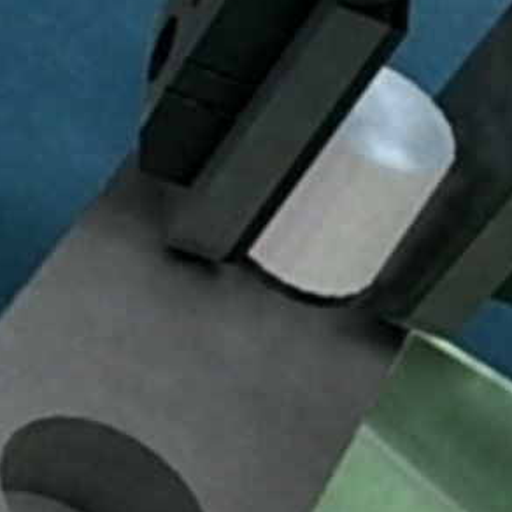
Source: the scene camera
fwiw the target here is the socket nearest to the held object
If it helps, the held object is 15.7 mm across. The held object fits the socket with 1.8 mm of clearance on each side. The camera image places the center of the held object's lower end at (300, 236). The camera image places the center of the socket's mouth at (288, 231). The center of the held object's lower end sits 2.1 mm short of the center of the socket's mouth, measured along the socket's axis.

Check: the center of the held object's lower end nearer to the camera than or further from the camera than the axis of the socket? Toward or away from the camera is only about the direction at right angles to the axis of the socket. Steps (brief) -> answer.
Lower end at (300, 236), socket at (288, 231)
Gap along the axis ≈ 2.1 mm
Pushed straight in, it lands at (288, 251)
Its miss has a component of 15.3 px nearer to the camera
Scale that way ≈ 5.84 px/mm
Offset = 15.3 / 5.84 = 2.6 mm
Final answer: Nearer
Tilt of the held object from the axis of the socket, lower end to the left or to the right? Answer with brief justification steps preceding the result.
Lower end at (300, 236)
10 mm back along its center line: (349, 161)
If it were straight, that would be at (355, 163)
The difference has a component of 5.9 px to the left
At about 10.88 px/mm, that's 5.9 / 10.88 = 0.5 mm
Its top leans asin(0.5 / 10) = 3° that way, so its lower end points to the right
Final answer: Right
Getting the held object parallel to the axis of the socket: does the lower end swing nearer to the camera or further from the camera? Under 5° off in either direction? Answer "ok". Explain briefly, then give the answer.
If it were straight, the held object would be seen about 57° from end-on
It's seen about 56° from end-on
Its top leans 57 - 56 = 1° nearer to the camera, so its lower end points further from the camera
Final answer: ok
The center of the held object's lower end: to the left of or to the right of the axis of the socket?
Right
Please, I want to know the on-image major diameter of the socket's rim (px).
206 px
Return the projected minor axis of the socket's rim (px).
112 px
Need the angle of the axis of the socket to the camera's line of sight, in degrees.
57°
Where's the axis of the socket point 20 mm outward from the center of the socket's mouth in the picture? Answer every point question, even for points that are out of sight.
(398, 85)
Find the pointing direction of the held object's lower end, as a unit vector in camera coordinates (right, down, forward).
[-0.51, 0.70, 0.50]
